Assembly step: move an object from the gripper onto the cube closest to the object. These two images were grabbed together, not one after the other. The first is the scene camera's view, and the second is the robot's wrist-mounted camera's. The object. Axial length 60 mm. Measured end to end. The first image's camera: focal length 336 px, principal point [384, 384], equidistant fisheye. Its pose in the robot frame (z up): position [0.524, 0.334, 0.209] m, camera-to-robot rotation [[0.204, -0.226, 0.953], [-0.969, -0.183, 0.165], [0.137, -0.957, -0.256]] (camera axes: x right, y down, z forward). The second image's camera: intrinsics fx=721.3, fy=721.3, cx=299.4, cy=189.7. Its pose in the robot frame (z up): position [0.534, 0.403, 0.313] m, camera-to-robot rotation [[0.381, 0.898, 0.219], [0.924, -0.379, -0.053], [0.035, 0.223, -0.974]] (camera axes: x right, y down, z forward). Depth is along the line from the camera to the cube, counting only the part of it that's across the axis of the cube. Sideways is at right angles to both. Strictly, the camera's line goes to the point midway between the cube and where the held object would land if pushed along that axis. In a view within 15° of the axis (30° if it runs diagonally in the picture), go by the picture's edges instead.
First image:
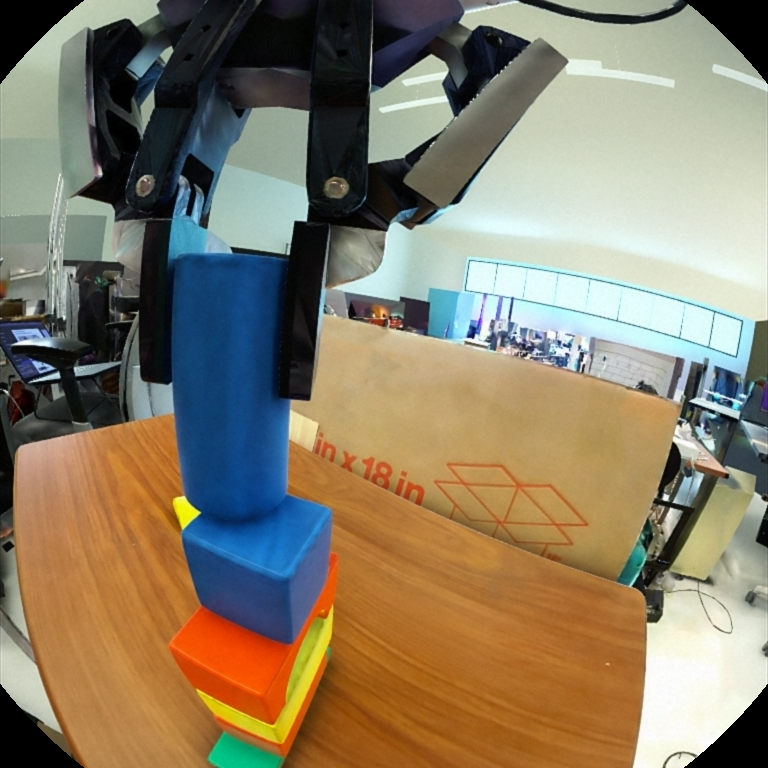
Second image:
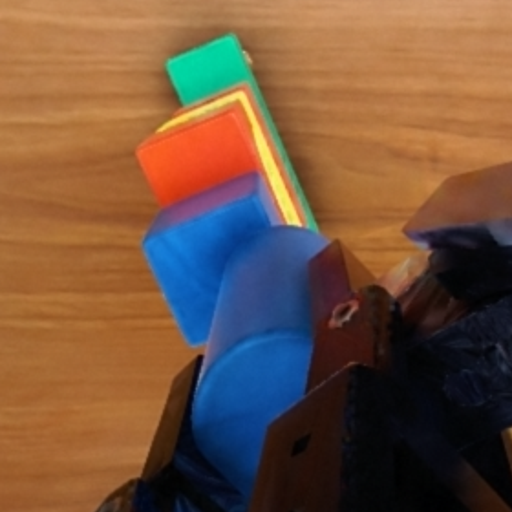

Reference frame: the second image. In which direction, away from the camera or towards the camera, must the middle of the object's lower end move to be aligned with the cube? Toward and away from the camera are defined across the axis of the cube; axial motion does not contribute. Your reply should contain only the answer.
towards

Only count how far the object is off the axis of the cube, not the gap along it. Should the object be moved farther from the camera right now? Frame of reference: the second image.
No

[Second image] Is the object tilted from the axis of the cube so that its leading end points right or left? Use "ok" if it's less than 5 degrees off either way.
ok

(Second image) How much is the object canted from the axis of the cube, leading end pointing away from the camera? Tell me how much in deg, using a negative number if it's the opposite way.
0.7

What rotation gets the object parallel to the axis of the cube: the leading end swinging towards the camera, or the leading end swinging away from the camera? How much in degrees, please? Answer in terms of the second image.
0.7 degrees towards
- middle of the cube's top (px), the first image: [258, 519]
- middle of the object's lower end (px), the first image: [235, 486]
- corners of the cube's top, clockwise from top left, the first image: [176, 530], [241, 476], [334, 505], [287, 580]
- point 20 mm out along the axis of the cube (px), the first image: [255, 449]
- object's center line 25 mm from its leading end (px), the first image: [231, 403]
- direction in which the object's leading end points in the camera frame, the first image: [-0.14, 0.95, 0.28]
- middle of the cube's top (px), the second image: [222, 274]
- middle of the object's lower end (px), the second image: [286, 286]
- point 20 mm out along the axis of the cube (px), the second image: [215, 307]
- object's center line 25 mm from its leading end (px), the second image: [286, 329]
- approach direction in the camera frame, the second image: [-0.04, -0.22, 0.97]
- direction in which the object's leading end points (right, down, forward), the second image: [-0.02, -0.21, 0.98]
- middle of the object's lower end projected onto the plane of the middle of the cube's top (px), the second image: [286, 285]
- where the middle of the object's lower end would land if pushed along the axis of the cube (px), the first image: [235, 488]

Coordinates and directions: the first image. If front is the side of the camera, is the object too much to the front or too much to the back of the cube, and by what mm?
Too much to the back, 14.0 mm.

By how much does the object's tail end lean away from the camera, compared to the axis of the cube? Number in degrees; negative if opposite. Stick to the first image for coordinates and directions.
-1.4
